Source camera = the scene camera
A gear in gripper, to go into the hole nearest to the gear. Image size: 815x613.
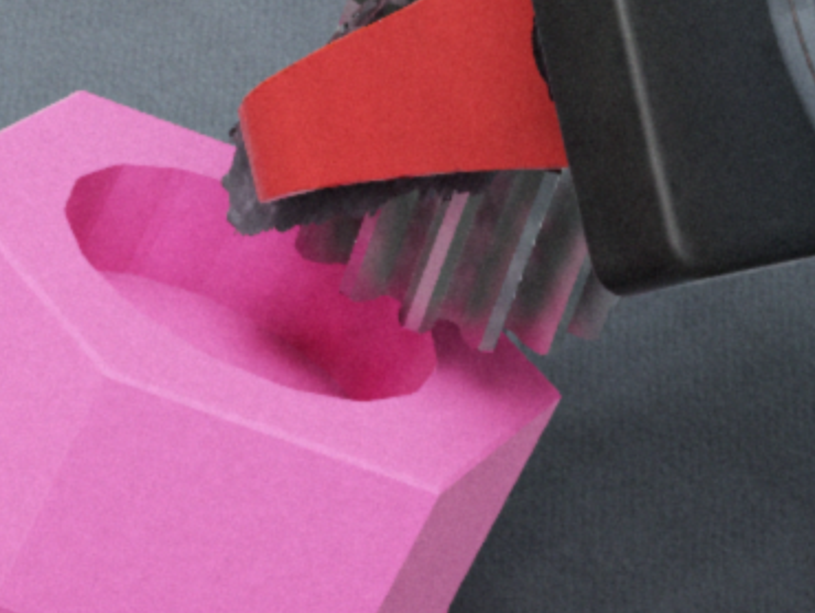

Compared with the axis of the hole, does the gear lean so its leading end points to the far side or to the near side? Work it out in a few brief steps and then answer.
Leading end at (449, 250)
10 mm back along its center line: (476, 179)
If it were straight, that would be at (486, 180)
The difference has a component of 3.6 px to the near side
At about 3.23 px/mm, that's 3.6 / 3.23 = 1.1 mm
Its rear end leans asin(1.1 / 10) = 6° that way, so its leading end points to the far side
=> Far side
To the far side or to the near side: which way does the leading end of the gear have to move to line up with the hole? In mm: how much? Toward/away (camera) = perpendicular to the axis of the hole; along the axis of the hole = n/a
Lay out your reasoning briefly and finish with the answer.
Leading end at (449, 250), hole at (252, 279)
Gap along the axis ≈ 8.2 mm
Pushed straight in, it lands at (420, 307)
Its miss has a component of 51.8 px to the far side
Scale that way ≈ 3.48 px/mm
Offset = 51.8 / 3.48 = 14.9 mm
=> Near side, 14.9 mm
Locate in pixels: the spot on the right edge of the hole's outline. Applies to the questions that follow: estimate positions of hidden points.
(434, 373)
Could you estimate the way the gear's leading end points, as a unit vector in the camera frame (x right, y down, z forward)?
[-0.28, 0.83, 0.48]
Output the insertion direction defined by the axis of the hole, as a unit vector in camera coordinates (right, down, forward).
[-0.40, 0.83, 0.38]
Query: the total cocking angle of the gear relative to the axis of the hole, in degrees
9°
